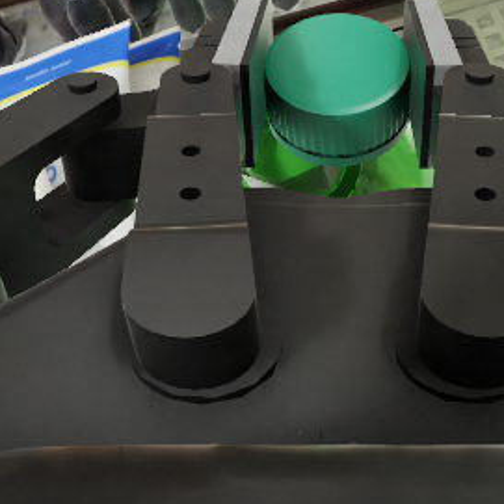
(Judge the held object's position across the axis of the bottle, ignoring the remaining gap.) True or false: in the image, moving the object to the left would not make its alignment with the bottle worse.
True
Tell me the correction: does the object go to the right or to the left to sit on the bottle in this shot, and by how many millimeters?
To the left, 13.7 millimeters
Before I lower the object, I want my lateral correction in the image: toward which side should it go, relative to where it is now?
The left.
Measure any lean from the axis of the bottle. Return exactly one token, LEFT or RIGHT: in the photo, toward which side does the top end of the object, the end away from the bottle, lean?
RIGHT
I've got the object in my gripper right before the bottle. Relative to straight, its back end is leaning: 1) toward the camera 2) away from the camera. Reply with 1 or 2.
2
